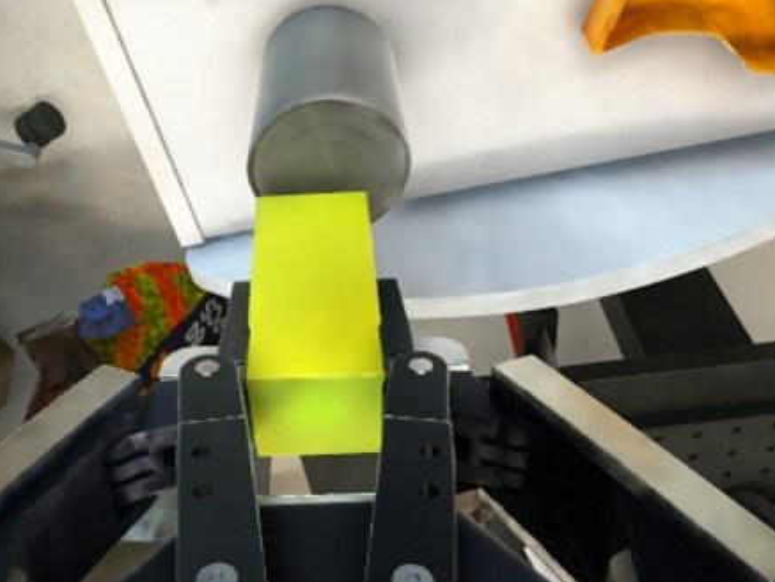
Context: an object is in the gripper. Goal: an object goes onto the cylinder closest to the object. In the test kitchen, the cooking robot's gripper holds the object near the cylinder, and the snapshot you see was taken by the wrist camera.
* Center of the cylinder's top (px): (328, 169)
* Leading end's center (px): (314, 233)
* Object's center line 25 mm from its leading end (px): (315, 299)
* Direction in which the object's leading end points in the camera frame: [-0.01, -0.66, 0.75]
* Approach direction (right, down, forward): [0.02, -0.61, 0.79]
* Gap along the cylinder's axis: 2.8 mm
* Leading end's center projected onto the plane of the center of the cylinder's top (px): (314, 227)
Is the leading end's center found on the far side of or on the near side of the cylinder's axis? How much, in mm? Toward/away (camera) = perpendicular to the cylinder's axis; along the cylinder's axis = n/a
19.3 mm to the far side
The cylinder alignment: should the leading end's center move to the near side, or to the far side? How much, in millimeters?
19.3 mm to the near side
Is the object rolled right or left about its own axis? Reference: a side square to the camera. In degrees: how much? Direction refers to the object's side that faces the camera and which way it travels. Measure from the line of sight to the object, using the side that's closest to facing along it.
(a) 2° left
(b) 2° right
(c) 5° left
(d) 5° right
a
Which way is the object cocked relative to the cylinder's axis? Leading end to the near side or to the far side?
Near side
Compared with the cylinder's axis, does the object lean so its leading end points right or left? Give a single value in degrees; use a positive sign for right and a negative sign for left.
-1
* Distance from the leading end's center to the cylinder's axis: 19.8 mm
